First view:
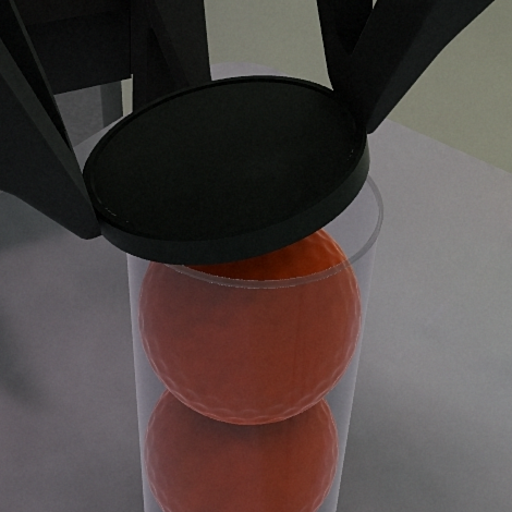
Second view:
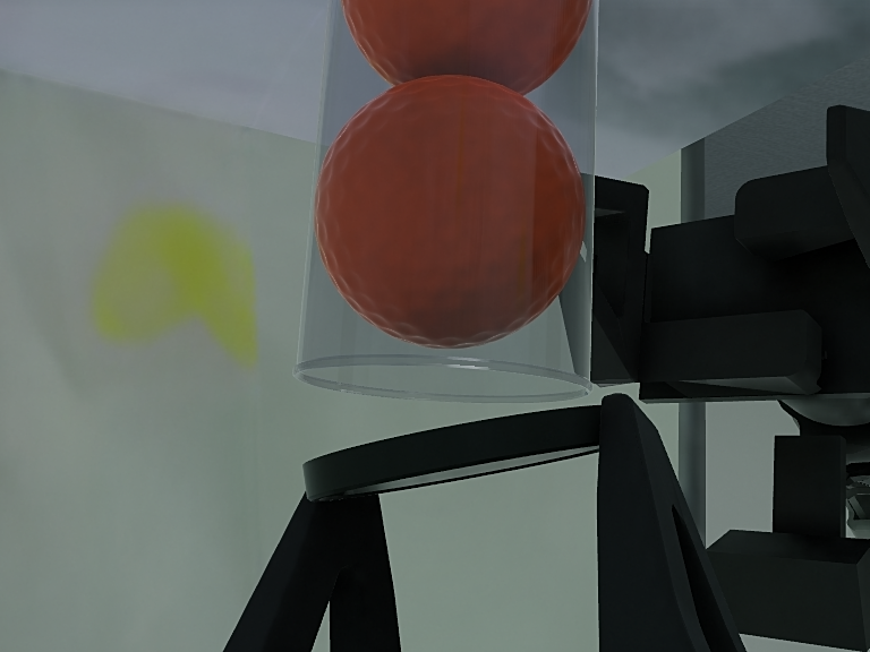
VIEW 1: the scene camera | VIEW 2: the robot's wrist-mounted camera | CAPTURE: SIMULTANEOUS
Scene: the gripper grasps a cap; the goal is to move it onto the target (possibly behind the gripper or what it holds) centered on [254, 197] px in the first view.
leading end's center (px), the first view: (230, 173)
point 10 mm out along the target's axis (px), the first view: (256, 149)
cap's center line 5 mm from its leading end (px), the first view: (223, 148)
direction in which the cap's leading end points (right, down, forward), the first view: [0.12, 0.73, 0.68]
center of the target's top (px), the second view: (442, 387)
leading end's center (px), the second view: (462, 438)
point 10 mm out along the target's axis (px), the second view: (438, 451)
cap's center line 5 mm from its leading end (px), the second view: (468, 472)
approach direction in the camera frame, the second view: [0.06, -0.98, 0.19]
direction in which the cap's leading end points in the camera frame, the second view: [-0.17, -0.96, 0.21]
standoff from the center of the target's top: 8.1 mm
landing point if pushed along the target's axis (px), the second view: (465, 384)
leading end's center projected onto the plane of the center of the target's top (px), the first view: (229, 212)
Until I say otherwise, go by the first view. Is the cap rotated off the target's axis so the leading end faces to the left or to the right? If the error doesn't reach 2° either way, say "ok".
right
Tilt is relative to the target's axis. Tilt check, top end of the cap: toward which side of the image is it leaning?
Left
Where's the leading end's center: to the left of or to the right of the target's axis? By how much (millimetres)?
left, 4.3 mm
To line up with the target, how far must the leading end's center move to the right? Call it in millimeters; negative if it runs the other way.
4.3
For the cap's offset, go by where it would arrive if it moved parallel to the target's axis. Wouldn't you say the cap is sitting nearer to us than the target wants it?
Yes
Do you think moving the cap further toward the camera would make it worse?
Yes
